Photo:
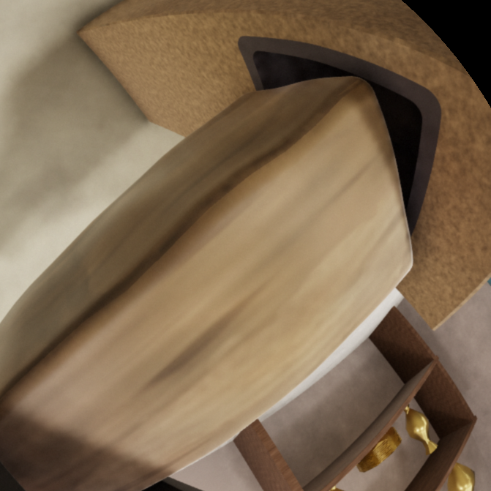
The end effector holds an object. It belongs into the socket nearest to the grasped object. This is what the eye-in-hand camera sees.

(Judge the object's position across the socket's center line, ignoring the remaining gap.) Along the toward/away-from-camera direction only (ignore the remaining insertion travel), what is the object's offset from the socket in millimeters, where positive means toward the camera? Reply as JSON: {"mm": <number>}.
{"mm": 1.9}
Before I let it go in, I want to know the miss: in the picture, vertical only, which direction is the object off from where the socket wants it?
Down
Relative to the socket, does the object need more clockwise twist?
Yes.
